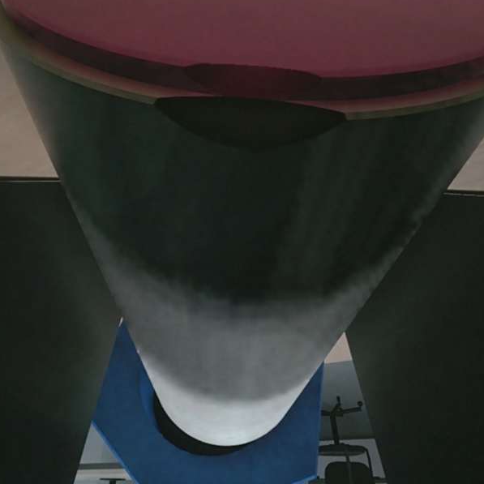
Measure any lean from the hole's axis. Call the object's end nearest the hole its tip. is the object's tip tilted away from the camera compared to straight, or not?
no
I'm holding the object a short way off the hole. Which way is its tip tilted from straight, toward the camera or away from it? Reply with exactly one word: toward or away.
toward
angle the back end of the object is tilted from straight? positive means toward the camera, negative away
-2°
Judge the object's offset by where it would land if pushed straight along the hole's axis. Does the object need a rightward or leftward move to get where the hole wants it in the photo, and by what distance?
Leftward, 4 mm
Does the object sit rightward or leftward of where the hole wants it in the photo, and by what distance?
Rightward, 4 mm
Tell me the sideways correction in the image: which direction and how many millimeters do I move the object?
Left, 4 mm
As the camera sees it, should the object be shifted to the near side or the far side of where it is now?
the near side
